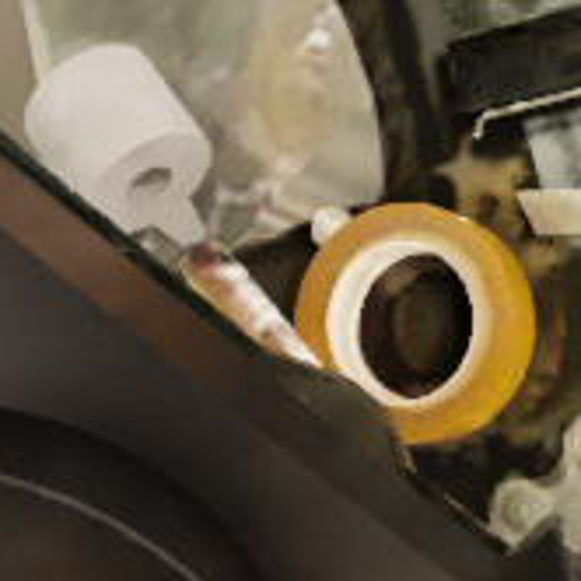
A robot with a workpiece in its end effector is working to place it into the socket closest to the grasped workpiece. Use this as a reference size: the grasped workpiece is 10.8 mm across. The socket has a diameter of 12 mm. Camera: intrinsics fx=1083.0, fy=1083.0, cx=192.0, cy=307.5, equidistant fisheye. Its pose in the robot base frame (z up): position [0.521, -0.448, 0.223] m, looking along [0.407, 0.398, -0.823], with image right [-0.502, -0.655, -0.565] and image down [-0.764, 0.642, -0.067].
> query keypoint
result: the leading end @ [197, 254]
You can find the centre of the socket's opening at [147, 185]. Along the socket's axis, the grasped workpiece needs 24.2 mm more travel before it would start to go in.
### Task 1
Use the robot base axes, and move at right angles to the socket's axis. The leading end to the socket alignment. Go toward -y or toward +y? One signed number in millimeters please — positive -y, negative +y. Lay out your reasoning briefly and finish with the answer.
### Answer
Move to the right ≈ -0.6 mm, along [0.00, -0.91, -0.41]
Move further from the camera ≈ 7.4 mm, along [0.00, 0.41, -0.91]
y: -0.6 × -0.91 + 7.4 × 0.41 = 3.6 mm
Answer: -3.6
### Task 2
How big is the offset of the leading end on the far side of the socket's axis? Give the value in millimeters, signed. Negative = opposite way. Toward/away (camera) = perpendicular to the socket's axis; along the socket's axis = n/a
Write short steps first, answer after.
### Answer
Leading end at [197, 254], socket at [147, 185]
Gap along the axis ≈ 24.2 mm
Pushed straight in, it lands at [139, 169]
Its miss has a component of 17.9 px nearer to the camera
Scale that way ≈ 2.41 px/mm
Offset = 17.9 / 2.41 = 7.4 mm
Answer: -7.4
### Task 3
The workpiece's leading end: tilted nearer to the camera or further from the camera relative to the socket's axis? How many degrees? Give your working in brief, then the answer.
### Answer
If it were straight, the workpiece would be seen about 64° from end-on
It's seen about 63° from end-on
Its tail end leans 64 - 63 = 1° nearer to the camera, so its leading end points further from the camera
Answer: further, 1 degree
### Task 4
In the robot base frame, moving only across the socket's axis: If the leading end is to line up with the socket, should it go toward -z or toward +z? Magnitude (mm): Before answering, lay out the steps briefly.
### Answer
Move to the right ≈ -0.6 mm, along [0.00, -0.91, -0.41]
Move further from the camera ≈ 7.4 mm, along [0.00, 0.41, -0.91]
z: -0.6 × -0.41 + 7.4 × -0.91 = -6.5 mm
Answer: -z, 6.5 mm
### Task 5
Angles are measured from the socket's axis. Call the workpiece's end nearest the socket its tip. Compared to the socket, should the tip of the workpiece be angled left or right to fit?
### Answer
Right.
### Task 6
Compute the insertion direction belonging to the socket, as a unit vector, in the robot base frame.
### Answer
[1.00, 0.00, 0.00]
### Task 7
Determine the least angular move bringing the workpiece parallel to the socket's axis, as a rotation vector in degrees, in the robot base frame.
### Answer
[0, 1, -4]
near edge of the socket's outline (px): [139, 174]
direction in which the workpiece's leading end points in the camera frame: [-0.55, -0.72, 0.42]
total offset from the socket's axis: 7.5 mm
